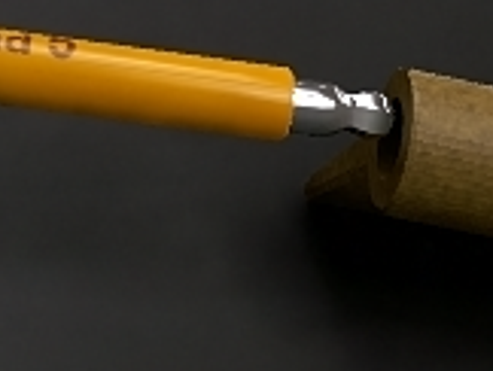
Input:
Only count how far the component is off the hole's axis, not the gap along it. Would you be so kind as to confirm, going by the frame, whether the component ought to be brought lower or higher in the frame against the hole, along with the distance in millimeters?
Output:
Lower, 2.0 mm

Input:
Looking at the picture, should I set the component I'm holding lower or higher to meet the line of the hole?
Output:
lower

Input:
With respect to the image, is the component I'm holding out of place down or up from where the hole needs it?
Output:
up

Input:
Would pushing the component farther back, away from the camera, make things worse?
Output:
No

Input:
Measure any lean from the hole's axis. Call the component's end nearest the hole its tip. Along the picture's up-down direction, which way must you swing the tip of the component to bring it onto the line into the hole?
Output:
Downward

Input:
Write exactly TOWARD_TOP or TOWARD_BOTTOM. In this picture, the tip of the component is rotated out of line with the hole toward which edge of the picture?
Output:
TOWARD_TOP

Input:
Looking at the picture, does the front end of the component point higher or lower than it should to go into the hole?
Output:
higher
